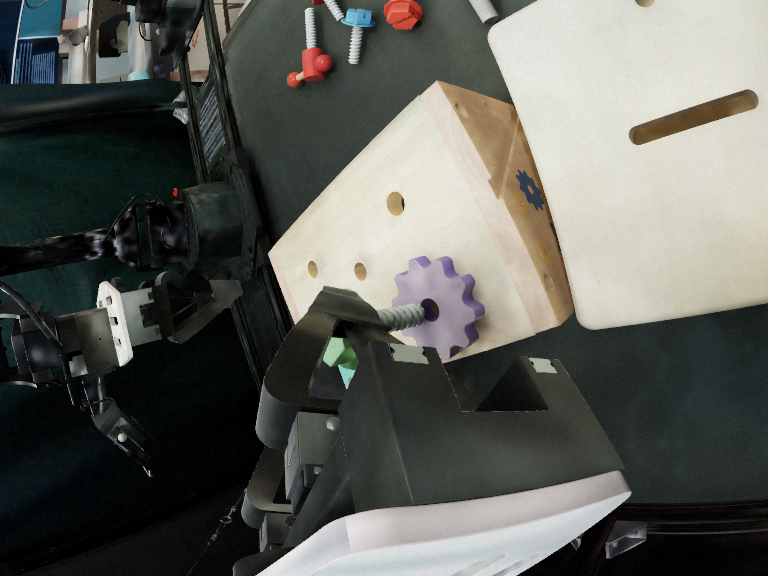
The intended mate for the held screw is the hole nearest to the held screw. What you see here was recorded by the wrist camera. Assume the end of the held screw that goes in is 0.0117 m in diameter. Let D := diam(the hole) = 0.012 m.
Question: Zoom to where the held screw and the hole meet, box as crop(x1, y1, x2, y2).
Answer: crop(380, 270, 480, 370)
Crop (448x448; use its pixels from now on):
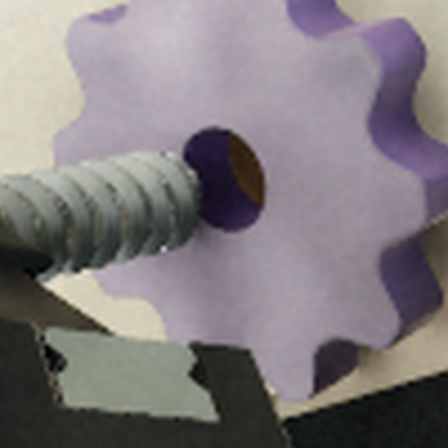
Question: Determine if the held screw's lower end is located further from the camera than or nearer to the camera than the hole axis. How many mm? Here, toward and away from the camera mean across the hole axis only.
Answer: 7.4 mm further
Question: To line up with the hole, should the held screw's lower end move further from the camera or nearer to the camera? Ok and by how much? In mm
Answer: 7.4 mm nearer
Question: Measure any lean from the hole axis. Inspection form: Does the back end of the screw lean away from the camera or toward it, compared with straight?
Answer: The back end leans 2.8° toward the camera.
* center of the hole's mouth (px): (222, 180)
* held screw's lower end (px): (169, 199)
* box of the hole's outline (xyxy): [180, 127, 265, 232]
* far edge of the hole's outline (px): (186, 195)
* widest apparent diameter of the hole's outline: 109 px
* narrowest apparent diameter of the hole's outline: 80 px
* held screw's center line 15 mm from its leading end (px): (77, 219)
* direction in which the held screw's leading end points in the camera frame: [0.72, -0.09, 0.69]
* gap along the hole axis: 1.3 mm
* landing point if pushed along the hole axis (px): (176, 196)
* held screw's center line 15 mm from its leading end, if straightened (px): (79, 237)
